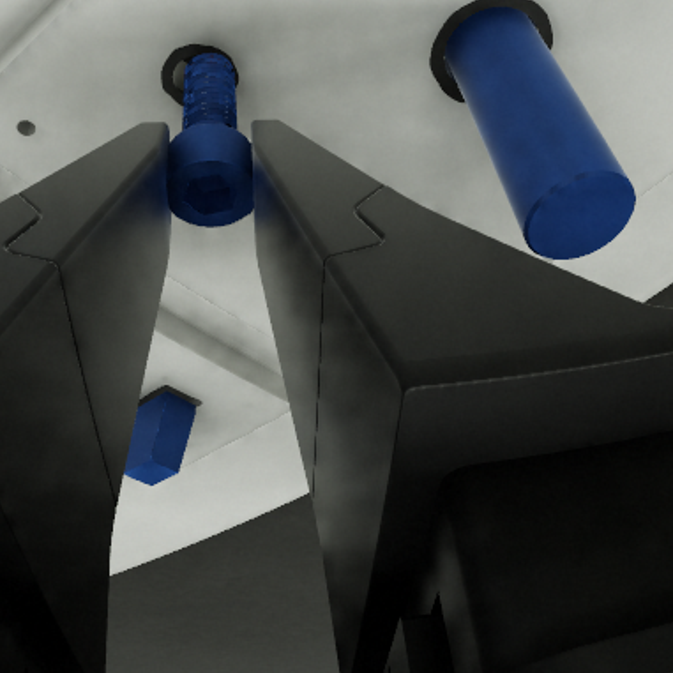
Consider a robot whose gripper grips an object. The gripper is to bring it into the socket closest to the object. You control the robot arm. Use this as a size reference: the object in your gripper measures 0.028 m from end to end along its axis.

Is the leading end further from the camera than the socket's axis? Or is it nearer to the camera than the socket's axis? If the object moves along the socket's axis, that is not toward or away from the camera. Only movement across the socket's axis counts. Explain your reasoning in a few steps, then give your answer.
Leading end at [209, 73], socket at [199, 77]
Gap along the axis ≈ 2.0 mm
Pushed straight in, it lands at [209, 66]
Its miss has a component of 10.5 px nearer to the camera
Scale that way ≈ 5.07 px/mm
Offset = 10.5 / 5.07 = 2.1 mm
Final answer: nearer

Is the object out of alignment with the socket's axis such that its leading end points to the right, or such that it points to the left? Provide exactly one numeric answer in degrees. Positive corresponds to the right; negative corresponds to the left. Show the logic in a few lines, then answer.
Leading end at [209, 73]
20 mm back along its center line: [210, 155]
If it were straight, that would be at [210, 153]
The difference has a component of 0.7 px to the left
At about 7.09 px/mm, that's 0.7 / 7.09 = 0.1 mm
Its tail end leans asin(0.1 / 20) = 0° that way
Final answer: 0

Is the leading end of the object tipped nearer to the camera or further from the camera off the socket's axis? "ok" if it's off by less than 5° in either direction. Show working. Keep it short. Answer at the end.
Leading end at [209, 73]
20 mm back along its center line: [210, 155]
If it were straight, that would be at [210, 153]
The difference has a component of 2.5 px further from the camera
At about 5.43 px/mm, that's 2.5 / 5.43 = 0.5 mm
Its tail end leans asin(0.5 / 20) = 1° that way, so its leading end points nearer to the camera
Final answer: ok
